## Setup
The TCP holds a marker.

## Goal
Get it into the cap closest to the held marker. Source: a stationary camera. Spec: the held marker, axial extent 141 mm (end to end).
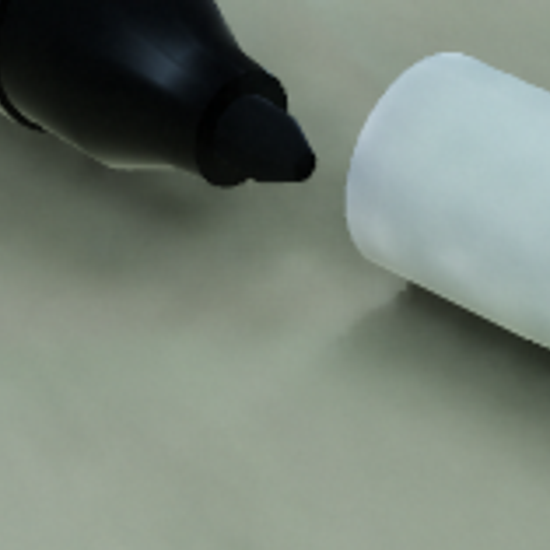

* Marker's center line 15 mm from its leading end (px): (155, 78)
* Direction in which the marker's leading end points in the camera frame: [0.70, 0.50, -0.50]
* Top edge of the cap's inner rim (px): (469, 60)
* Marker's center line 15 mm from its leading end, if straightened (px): (145, 89)

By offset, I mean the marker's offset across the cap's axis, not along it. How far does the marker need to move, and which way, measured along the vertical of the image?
3.6 mm toward the top
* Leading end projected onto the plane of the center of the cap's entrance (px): (341, 185)
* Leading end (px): (309, 169)
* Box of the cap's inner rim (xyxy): [347, 55, 493, 262]

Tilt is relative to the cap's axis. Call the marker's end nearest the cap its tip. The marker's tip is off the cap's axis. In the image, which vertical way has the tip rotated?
Down

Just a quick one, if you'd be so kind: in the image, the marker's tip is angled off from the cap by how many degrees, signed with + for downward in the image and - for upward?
+3.6°
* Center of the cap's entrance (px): (422, 161)

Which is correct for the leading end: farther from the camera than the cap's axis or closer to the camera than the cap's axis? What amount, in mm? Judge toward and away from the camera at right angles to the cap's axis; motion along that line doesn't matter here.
6.8 mm closer

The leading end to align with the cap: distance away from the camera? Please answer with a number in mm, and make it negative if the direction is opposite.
6.8
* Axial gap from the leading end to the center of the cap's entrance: 2.8 mm
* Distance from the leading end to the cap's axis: 7.7 mm
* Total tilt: 3.9°
